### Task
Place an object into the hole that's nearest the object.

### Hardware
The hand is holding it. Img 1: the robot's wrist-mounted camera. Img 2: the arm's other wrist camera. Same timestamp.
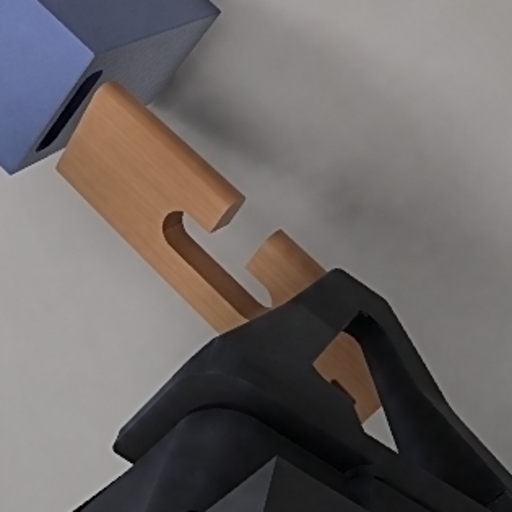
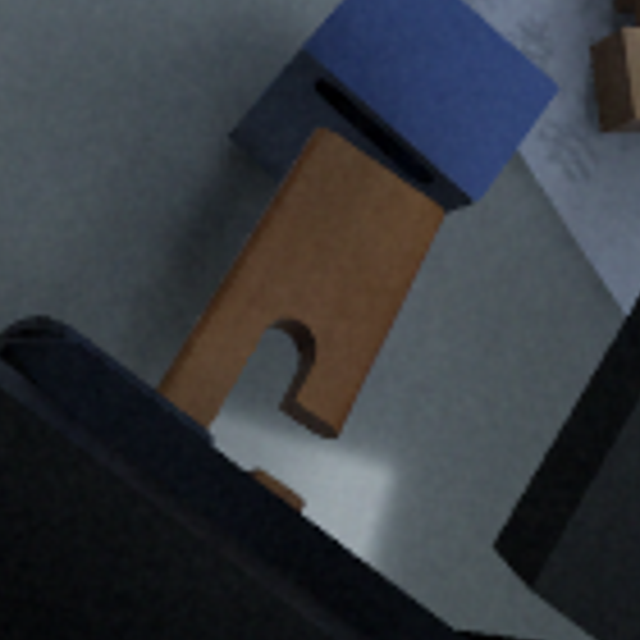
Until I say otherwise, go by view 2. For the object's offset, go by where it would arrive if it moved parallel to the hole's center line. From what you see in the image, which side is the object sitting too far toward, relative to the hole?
The right
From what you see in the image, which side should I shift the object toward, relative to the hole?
The left
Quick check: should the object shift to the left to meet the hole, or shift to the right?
It should shift to the left.
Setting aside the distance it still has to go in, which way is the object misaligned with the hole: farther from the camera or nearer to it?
Nearer
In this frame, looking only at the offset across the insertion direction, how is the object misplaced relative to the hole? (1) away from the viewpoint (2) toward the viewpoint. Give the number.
2
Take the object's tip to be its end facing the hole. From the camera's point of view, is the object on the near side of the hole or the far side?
The near side.
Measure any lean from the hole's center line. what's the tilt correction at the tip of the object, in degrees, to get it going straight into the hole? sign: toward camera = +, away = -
+9°
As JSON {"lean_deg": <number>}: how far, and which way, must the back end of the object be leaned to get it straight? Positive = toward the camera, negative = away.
{"lean_deg": -9}
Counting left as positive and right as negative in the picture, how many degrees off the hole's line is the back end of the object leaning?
-8°
